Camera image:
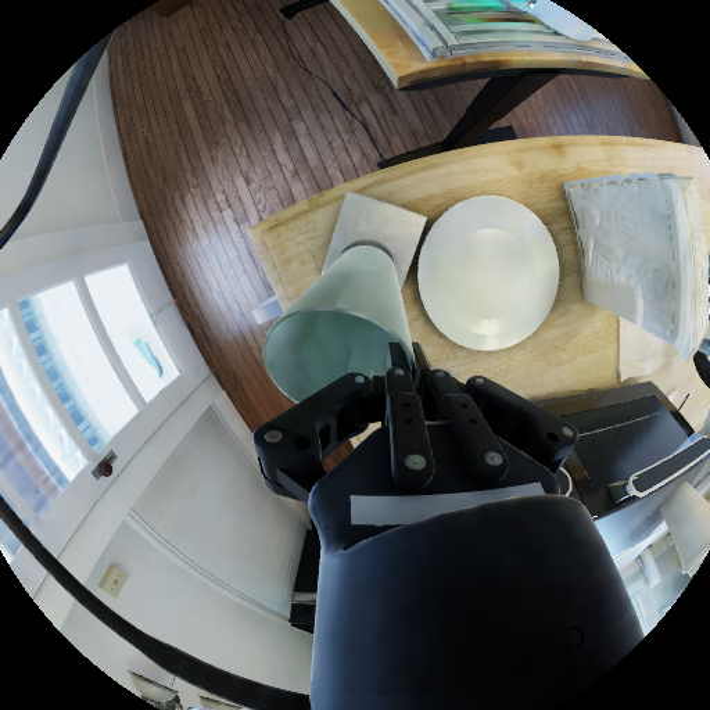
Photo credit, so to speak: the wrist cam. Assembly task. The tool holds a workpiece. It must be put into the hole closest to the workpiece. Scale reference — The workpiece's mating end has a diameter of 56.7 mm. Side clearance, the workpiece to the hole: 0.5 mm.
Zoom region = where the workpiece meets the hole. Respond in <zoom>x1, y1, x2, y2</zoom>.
<zoom>240, 230, 470, 460</zoom>
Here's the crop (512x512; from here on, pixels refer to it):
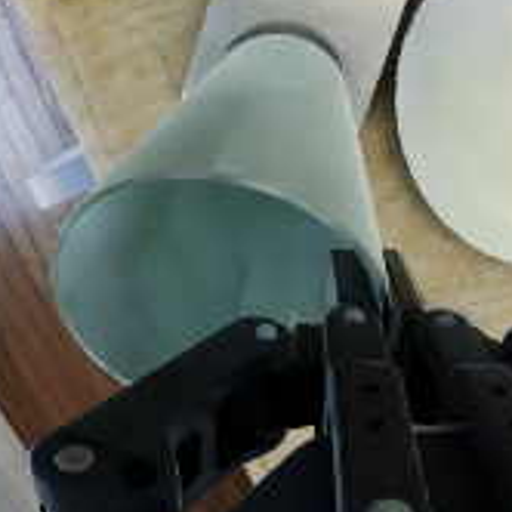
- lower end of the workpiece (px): x=280, y=95
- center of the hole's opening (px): x=280, y=85
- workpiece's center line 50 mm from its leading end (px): x=261, y=157
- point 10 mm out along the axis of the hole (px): x=279, y=88
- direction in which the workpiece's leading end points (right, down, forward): [0.16, -0.67, 0.73]
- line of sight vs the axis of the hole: 7°
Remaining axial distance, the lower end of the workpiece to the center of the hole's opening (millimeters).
Hard to tell from nearly end-on: roughly 0 to 27 mm. A side view would help.
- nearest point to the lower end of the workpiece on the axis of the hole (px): x=278, y=91
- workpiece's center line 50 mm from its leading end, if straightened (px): x=275, y=115
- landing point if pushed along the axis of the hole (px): x=282, y=89
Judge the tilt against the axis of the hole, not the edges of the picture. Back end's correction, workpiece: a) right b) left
a
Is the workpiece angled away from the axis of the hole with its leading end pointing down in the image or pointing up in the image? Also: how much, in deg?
up, 18°
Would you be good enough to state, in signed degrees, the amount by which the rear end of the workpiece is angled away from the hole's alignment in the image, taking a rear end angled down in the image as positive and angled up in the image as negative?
+18°
